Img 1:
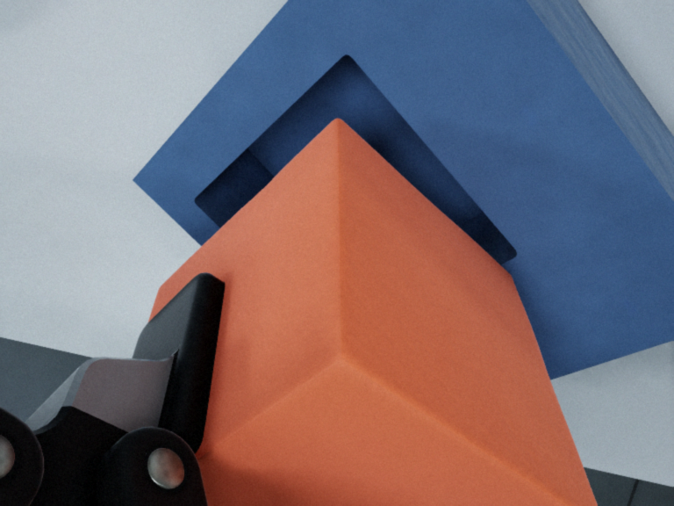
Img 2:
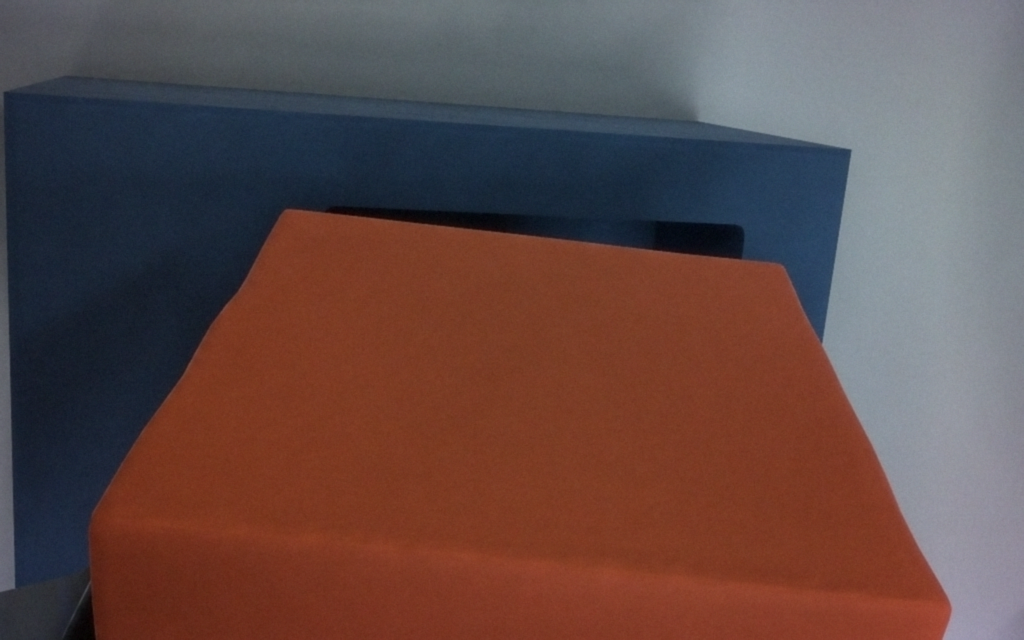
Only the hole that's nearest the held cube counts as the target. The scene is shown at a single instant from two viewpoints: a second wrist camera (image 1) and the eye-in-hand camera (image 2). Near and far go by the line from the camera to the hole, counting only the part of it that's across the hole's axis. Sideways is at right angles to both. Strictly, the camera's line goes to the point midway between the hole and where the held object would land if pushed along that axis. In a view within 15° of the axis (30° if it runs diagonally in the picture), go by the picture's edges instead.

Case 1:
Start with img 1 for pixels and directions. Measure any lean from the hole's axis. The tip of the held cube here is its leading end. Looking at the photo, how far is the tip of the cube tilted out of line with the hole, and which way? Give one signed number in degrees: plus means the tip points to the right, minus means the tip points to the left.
-18°
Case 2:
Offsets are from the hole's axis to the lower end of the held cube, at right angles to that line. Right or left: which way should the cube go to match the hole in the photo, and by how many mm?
Left, 5.2 mm
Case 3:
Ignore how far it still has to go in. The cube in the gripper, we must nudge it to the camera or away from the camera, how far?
To the camera, 4.7 mm.
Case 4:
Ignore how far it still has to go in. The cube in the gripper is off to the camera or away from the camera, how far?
Away from the camera, 4.7 mm.
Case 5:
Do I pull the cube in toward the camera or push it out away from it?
Pull it in toward the camera, 4.7 mm.
